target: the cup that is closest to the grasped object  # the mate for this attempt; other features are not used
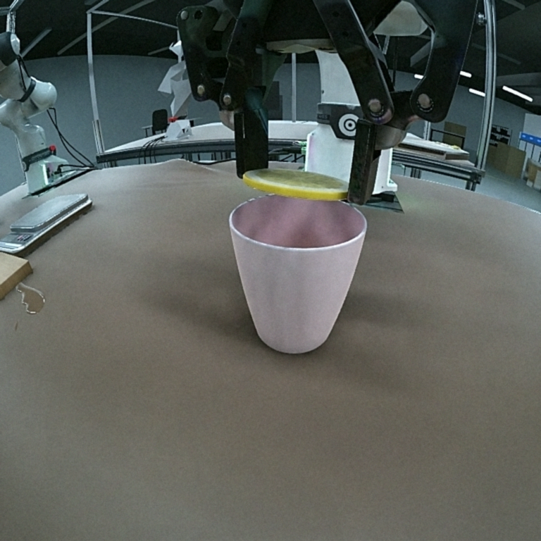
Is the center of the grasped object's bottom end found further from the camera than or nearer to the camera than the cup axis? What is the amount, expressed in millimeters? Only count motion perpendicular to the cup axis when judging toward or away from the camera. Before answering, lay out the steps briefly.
Lower end at [298, 184], cup at [298, 214]
Gap along the axis ≈ 16.5 mm
Pushed straight in, it lands at [298, 214]
Its miss has a component of 0.5 px further from the camera
Scale that way ≈ 0.72 px/mm
Offset = 0.5 / 0.72 = 0.7 mm
Answer: Further, 0.7 mm
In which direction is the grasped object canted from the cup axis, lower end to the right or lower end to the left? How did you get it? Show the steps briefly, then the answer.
Lower end at [298, 184]
10 mm back along its center line: [301, 166]
If it were straight, that would be at [299, 166]
The difference has a component of 1.9 px to the right
At about 1.98 px/mm, that's 1.9 / 1.98 = 1.0 mm
Its top leans asin(1.0 / 10) = 6° that way, so its lower end points to the left
Answer: Left
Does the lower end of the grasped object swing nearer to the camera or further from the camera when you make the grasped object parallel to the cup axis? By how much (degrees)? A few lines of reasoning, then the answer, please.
If it were straight, the grasped object would be seen about 73° from end-on
It's seen about 79° from end-on
Its top leans 79 - 73 = 6° further from the camera, so its lower end points nearer to the camera
Answer: Further, 6 degrees
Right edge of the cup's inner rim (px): [363, 218]
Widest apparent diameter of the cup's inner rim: 133 px
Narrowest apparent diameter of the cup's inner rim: 55 px
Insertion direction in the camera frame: [0.02, 0.81, 0.58]
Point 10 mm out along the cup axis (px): [298, 197]
